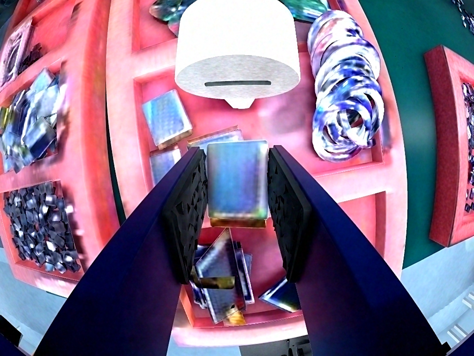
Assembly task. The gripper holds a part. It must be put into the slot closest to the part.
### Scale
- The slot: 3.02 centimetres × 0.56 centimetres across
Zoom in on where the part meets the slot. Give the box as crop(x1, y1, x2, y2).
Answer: crop(100, 20, 360, 280)
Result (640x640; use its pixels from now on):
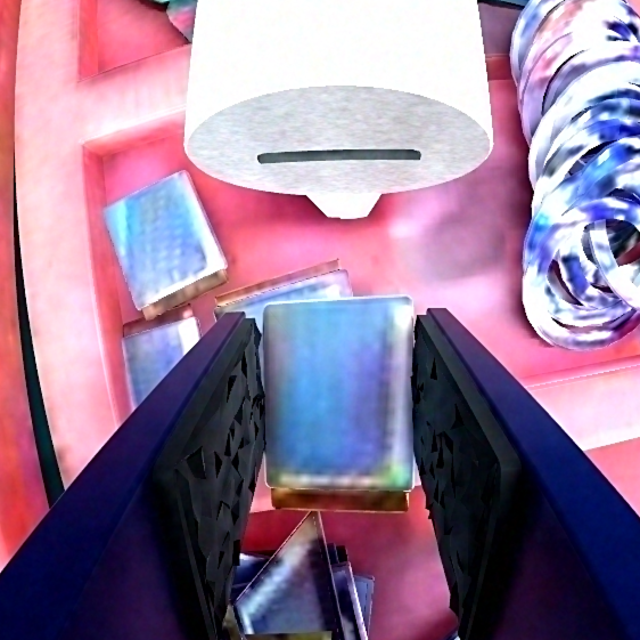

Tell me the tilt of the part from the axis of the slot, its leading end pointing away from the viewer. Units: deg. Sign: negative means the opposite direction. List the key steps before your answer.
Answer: If it were straight, the part would be seen about 85° from end-on
It's seen about 85° from end-on
Its rear end leans 85 - 85 = 0°
=> 0

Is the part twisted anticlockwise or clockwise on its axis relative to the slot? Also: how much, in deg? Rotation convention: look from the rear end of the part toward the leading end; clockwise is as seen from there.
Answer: 1° clockwise

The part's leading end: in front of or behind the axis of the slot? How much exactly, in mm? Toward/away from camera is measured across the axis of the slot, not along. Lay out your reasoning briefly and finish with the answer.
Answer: Leading end at [338, 295], slot at [338, 155]
Gap along the axis ≈ 25.8 mm
Pushed straight in, it lands at [337, 160]
Its miss has a component of 5.4 px away from the viewer
Scale that way ≈ 1.84 px/mm
Offset = 5.4 / 1.84 = 2.9 mm
=> 2.9 mm behind

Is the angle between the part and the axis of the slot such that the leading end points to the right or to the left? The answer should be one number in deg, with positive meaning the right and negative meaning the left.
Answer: 0

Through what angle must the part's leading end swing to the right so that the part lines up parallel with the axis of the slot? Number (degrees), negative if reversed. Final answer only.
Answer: 0
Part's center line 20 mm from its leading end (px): [340, 405]
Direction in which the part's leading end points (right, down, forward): [-0.01, -1.00, -0.09]
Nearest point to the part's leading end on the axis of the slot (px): [340, 293]
